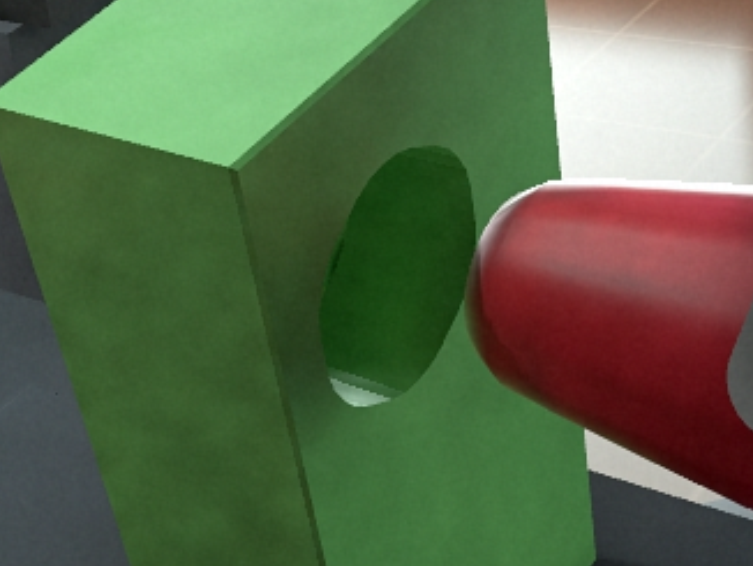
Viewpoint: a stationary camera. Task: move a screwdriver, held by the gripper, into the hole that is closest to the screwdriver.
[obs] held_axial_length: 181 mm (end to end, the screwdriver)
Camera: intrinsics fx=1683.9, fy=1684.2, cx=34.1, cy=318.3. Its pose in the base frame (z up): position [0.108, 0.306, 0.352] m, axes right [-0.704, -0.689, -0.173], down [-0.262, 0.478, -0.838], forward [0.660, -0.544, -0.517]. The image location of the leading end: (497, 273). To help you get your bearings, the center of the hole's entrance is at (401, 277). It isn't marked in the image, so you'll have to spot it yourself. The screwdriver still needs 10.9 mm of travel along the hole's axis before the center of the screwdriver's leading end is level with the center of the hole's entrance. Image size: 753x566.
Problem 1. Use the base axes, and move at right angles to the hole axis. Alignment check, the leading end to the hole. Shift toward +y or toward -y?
+y
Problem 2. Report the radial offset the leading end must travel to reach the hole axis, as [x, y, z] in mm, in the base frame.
[0.0, 0.8, -3.2]
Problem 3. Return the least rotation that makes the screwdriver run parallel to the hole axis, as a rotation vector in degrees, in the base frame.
[0, -1, 0]
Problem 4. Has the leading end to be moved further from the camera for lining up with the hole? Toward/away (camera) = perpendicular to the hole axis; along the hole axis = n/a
yes
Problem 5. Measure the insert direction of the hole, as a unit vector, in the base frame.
[1.00, 0.00, 0.00]
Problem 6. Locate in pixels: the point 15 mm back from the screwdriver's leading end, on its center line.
(641, 309)
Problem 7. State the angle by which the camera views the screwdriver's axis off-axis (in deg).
62.5
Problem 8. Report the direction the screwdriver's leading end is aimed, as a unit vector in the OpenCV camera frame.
[-0.71, -0.24, 0.67]
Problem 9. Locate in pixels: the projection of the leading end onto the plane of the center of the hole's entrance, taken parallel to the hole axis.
(403, 247)
